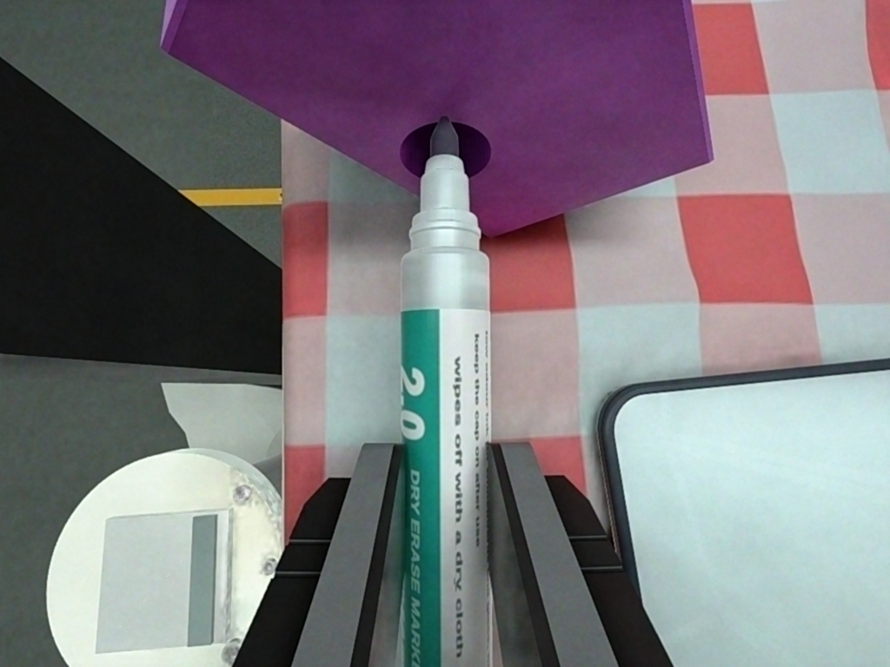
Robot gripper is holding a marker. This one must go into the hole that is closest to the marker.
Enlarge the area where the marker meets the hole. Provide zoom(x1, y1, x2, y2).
zoom(170, 0, 670, 500)
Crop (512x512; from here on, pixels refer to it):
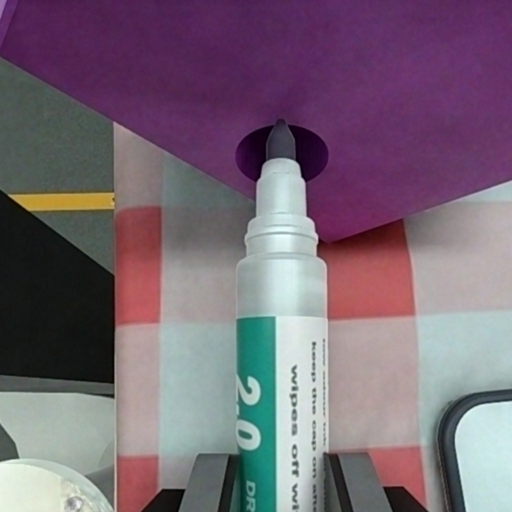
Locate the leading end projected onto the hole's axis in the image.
(282, 166)
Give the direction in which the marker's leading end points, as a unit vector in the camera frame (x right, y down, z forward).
[0.00, -1.00, 0.01]
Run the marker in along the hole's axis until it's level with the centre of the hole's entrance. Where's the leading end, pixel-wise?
(280, 112)
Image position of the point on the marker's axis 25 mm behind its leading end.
(281, 258)
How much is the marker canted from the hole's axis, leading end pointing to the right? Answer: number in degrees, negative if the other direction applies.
0
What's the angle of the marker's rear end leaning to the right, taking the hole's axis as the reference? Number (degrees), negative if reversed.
0
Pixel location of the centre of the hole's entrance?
(281, 159)
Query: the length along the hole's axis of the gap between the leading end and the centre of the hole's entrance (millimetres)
2 mm
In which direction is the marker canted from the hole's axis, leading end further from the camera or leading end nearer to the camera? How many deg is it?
Nearer, 8 degrees
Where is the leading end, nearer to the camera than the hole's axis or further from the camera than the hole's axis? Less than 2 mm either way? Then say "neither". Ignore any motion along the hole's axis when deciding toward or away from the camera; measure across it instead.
Nearer
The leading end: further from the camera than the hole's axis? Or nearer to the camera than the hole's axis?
Nearer
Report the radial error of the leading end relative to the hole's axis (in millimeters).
13 mm
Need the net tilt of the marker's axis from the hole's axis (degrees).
8 degrees
